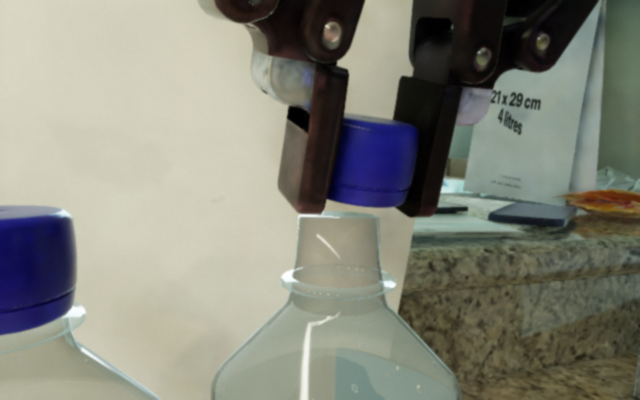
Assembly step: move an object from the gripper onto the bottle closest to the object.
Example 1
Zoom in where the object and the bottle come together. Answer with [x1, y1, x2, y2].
[250, 40, 470, 260]
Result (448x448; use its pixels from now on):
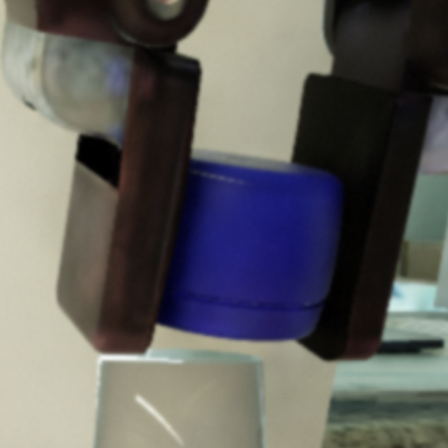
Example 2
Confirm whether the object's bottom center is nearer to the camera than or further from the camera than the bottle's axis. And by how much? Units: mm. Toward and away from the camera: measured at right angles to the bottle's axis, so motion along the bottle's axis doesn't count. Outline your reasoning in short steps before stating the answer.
Bottom at [214, 314], bottle at [181, 358]
Gap along the axis ≈ 6.1 mm
Pushed straight on, it lands at [213, 356]
Its miss has a component of 2.0 px further from the camera
Scale that way ≈ 0.93 px/mm
Offset = 2.0 / 0.93 = 2.2 mm
=> Further, 2.2 mm
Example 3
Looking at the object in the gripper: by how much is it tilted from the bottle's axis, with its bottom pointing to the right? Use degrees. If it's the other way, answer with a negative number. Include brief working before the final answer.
Bottom at [214, 314]
20 mm back along its center line: [237, 172]
If it were straight, that would be at [217, 170]
The difference has a component of 18.9 px to the right
At about 7.29 px/mm, that's 18.9 / 7.29 = 2.6 mm
Its upper end leans asin(2.6 / 20) = 7° that way, so its bottom points to the left
=> -7
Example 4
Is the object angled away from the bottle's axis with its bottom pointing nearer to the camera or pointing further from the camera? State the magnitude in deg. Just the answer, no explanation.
Further, 8°
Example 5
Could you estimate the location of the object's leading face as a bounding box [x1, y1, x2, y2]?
[113, 289, 315, 343]
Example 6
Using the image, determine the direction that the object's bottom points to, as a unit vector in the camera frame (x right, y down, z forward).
[-0.14, 0.96, 0.24]
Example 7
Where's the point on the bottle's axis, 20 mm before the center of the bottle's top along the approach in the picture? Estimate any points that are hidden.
[184, 214]
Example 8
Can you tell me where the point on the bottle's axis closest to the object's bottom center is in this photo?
[182, 314]
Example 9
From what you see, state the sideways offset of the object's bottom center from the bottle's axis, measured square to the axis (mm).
4.9 mm
